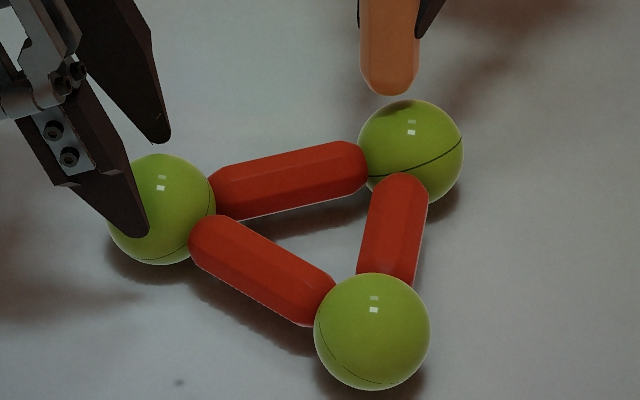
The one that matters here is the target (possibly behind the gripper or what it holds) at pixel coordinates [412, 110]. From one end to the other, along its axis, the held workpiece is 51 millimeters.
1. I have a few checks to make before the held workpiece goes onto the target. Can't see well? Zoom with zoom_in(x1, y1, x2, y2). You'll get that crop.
zoom_in(280, 0, 470, 190)
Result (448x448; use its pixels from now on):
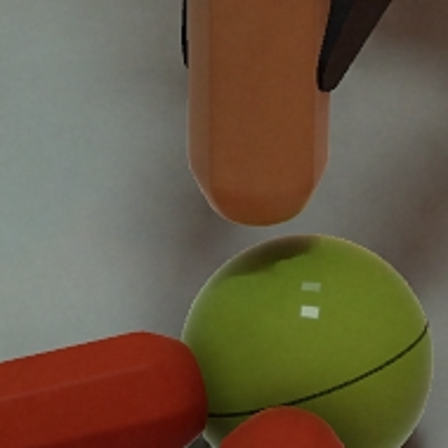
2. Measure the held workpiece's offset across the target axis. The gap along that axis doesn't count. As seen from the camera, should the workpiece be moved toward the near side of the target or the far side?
near
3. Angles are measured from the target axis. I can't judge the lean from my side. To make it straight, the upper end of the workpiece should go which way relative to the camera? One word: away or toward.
toward
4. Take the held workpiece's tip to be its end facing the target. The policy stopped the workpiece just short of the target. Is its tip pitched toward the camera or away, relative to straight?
Its tip is pitched toward the camera.
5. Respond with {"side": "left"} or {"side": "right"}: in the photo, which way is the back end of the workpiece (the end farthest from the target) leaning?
{"side": "left"}
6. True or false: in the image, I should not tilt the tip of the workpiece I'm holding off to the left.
False
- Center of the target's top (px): [313, 261]
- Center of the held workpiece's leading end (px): [258, 203]
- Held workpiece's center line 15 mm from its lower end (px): [259, 107]
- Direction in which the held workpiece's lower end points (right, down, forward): [0.01, 0.82, 0.57]
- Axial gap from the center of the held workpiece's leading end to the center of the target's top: 4.0 mm
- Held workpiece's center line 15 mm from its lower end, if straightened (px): [264, 114]
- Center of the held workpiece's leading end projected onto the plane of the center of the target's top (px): [257, 227]
